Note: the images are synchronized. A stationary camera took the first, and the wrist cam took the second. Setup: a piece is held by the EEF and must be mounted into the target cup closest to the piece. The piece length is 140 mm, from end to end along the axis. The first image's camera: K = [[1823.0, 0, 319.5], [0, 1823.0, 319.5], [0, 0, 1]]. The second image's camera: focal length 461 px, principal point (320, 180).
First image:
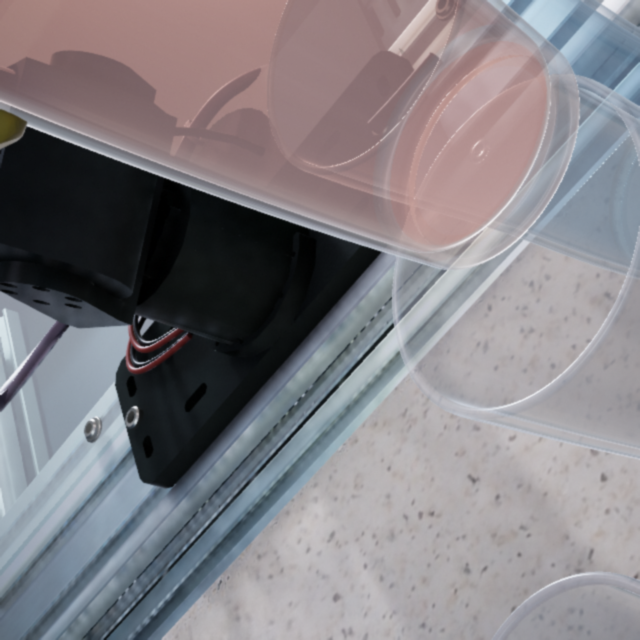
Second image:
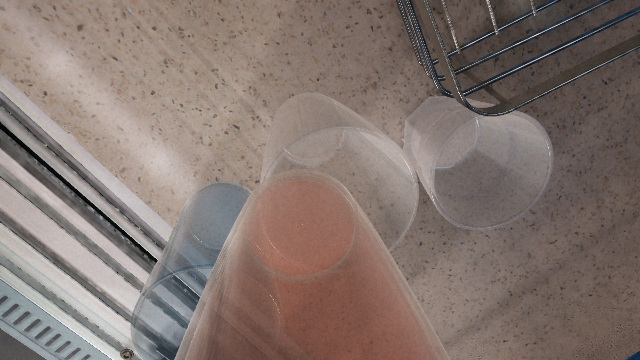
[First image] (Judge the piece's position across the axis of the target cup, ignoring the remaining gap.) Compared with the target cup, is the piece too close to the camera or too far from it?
Too far
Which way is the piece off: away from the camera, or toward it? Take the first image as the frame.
away
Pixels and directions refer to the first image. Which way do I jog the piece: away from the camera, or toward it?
toward
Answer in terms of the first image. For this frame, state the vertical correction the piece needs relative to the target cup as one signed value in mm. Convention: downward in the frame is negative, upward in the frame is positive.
-16.6 mm
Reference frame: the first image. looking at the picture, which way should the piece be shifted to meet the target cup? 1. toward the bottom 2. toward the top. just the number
1
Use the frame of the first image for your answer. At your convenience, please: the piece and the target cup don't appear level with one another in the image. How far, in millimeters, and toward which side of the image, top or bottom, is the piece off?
Toward the top, 16.6 mm
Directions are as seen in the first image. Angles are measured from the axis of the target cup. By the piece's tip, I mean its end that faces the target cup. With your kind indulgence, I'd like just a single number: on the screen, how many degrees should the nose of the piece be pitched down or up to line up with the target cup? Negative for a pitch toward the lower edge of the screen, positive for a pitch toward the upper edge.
+3.8°
